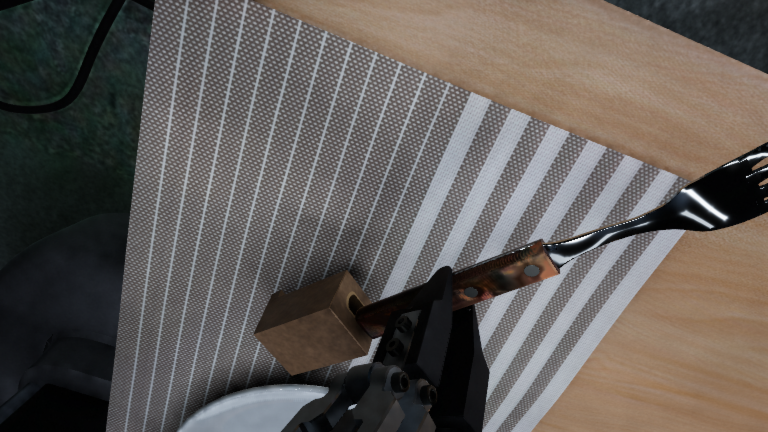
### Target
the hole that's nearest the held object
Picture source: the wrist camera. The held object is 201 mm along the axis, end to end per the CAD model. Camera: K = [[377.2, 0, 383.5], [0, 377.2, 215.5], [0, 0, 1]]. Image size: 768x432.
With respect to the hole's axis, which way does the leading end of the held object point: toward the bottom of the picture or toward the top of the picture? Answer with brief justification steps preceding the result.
Leading end at [364, 324]
50 mm back along its center line: [445, 294]
If it were straight, that would be at [450, 297]
The difference has a component of 4.2 px toward the top of the picture
At about 2.25 px/mm, that's 4.2 / 2.25 = 1.9 mm
Its back end leans asin(1.9 / 50) = 2° that way, so its leading end points toward the bottom of the picture
Answer: down
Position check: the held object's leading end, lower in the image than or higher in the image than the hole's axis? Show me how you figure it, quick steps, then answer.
Leading end at [364, 324], hole at [359, 310]
Gap along the axis ≈ 0.8 mm
Pushed straight in, it lands at [363, 324]
Its miss has a component of 14.2 px toward the bottom of the picture
Scale that way ≈ 1.96 px/mm
Offset = 14.2 / 1.96 = 7.2 mm
Answer: lower
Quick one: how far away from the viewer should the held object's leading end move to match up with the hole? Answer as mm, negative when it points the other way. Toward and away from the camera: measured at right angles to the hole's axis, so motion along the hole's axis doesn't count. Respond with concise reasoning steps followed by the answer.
Leading end at [364, 324], hole at [359, 310]
Gap along the axis ≈ 0.8 mm
Pushed straight in, it lands at [363, 324]
Its miss has a component of 0.3 px toward the viewer
Scale that way ≈ 1.07 px/mm
Offset = 0.3 / 1.07 = 0.3 mm
Answer: +0.3
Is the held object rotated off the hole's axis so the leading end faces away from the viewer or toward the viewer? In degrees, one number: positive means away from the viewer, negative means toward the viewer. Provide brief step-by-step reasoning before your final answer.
If it were straight, the held object would be seen about 57° from end-on
It's seen about 51° from end-on
Its back end leans 57 - 51 = 6° toward the viewer, so its leading end points away from the viewer
Answer: +6
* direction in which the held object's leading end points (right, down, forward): [-0.77, 0.41, 0.49]
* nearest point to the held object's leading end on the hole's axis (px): [360, 310]
